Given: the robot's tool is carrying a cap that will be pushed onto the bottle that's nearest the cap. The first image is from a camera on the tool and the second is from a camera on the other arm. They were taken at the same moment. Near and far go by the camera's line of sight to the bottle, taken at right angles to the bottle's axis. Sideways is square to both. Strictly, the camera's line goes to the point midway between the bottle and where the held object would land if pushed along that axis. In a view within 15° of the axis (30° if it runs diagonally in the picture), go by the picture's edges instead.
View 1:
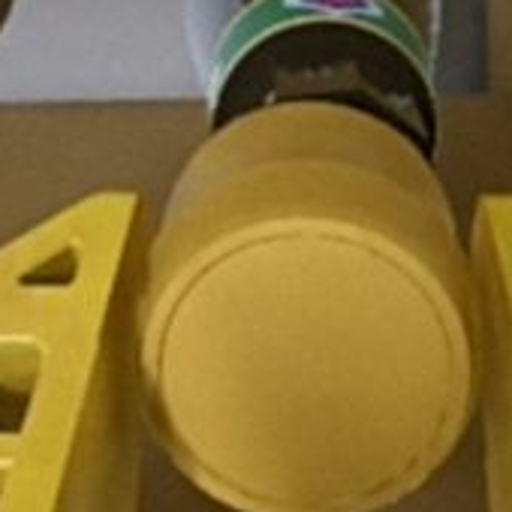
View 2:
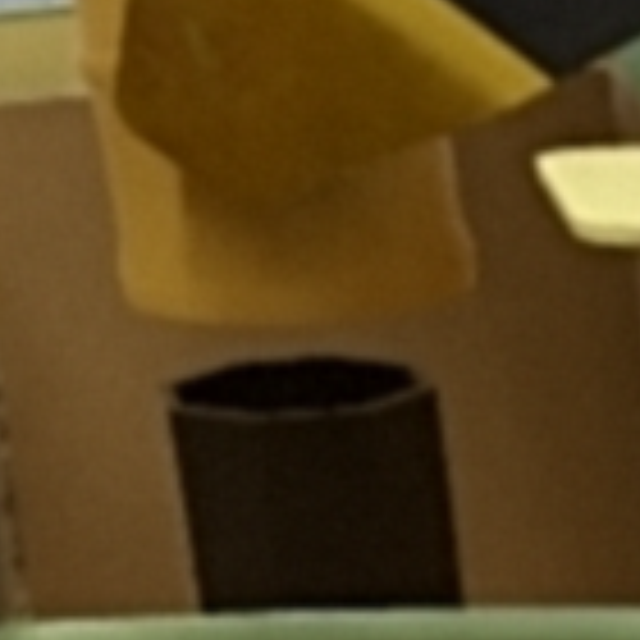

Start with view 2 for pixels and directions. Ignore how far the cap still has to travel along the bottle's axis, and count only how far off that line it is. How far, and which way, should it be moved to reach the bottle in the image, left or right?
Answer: 2 mm left
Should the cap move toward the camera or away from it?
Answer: away
